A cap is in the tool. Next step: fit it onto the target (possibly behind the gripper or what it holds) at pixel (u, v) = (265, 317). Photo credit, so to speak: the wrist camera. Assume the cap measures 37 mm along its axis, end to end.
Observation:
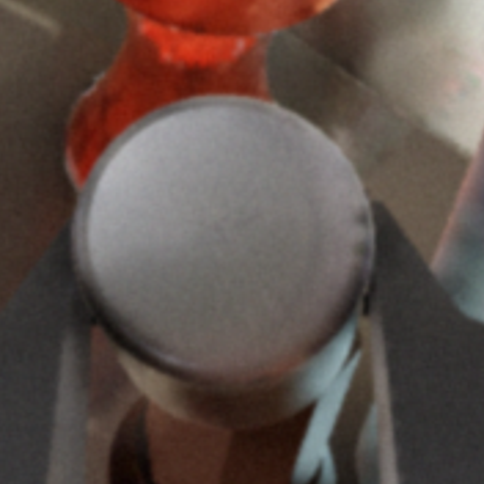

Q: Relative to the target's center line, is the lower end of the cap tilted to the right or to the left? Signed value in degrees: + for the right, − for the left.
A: 4
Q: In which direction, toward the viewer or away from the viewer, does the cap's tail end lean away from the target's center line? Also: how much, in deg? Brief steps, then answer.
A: Lower end at (231,306)
30 mm back along its center line: (219,247)
If it were straight, that would be at (268,153)
The difference has a component of 89.9 px toward the viewer
At about 7.97 px/mm, that's 89.9 / 7.97 = 11.3 mm
Its tail end leans asin(11.3 / 30) = 22° that way, so its lower end points away from the viewer
Final answer: toward, 22 degrees
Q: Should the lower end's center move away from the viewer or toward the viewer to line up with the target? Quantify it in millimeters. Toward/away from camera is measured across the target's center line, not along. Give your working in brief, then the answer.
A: Lower end at (231,306), target at (265,317)
Gap along the axis ≈ 5.8 mm
Pushed straight on, it lands at (225,331)
Its miss has a component of 24.2 px toward the viewer
Scale that way ≈ 7.08 px/mm
Offset = 24.2 / 7.08 = 3.4 mm
Final answer: away, 3.4 mm
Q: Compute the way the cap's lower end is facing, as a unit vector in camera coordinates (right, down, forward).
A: [0.10, 0.31, 0.95]
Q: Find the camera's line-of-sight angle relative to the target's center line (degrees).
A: 32 degrees
